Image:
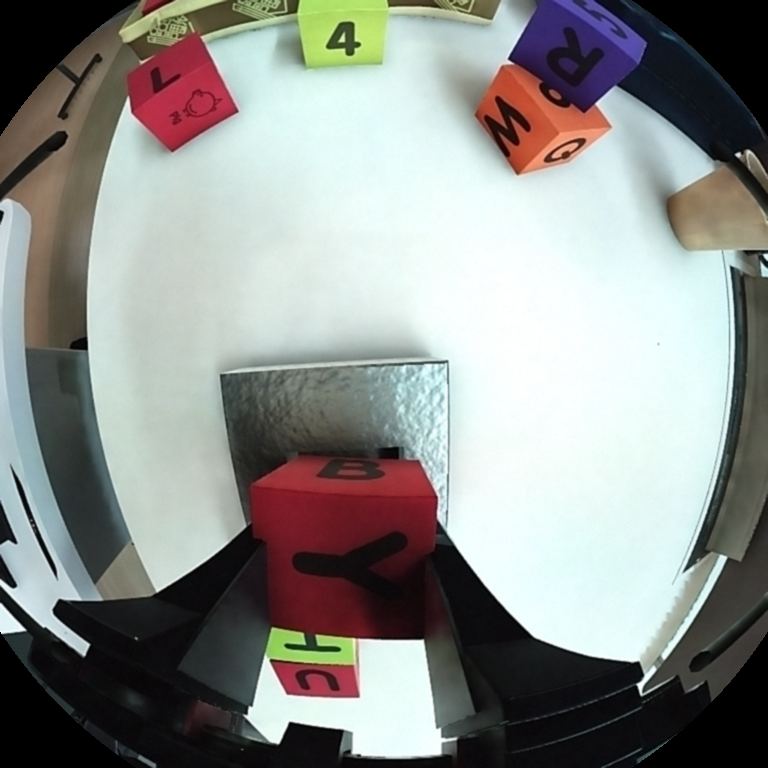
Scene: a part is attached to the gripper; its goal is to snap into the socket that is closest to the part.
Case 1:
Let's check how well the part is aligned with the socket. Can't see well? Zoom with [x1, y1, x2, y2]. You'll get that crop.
[230, 380, 470, 620]
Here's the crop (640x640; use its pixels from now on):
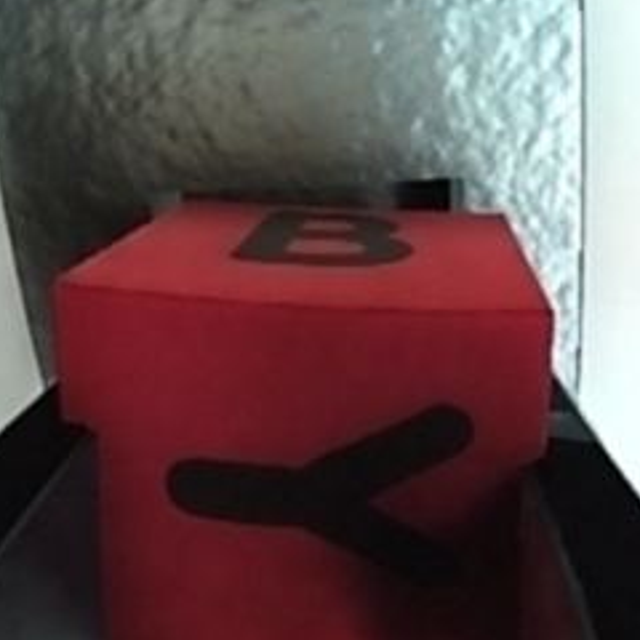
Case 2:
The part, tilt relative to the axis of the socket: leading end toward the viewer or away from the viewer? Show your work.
If it were straight, the part would be seen about 31° from end-on
It's seen about 21° from end-on
Its back end leans 31 - 21 = 10° toward the viewer, so its leading end points away from the viewer
So: Away
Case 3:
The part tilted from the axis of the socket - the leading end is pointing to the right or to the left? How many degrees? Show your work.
Leading end at [341, 357]
50 mm back along its center line: [297, 518]
If it were straight, that would be at [340, 582]
The difference has a component of 44.4 px to the left
At about 9.43 px/mm, that's 44.4 / 9.43 = 4.7 mm
Its back end leans asin(4.7 / 50) = 5° that way, so its leading end points to the right
So: Right, 5°
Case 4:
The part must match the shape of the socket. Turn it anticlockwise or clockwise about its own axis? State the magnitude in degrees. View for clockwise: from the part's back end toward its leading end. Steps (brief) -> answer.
Across its leading end, its midline runs from [188, 346] to [498, 361]
Matched to the socket, that would run from [189, 357] to [498, 350]
So it's rolled about 5° clockwise
So: Anticlockwise, 5°
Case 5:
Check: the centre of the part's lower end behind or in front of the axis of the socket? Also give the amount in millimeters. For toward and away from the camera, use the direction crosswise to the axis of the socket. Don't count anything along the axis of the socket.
Behind, 0.6 mm
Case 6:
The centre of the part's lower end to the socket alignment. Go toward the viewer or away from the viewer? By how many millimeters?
Toward, 0.6 mm
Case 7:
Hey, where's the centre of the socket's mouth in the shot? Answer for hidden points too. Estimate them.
[317, 324]
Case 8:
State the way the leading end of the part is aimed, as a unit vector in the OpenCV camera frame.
[0.01, 0.05, 1.00]
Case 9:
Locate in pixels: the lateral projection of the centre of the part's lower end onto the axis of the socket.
[315, 353]
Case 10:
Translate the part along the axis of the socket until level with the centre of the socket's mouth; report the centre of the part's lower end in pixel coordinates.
[341, 329]
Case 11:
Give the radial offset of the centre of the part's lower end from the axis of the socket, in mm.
4.1 mm
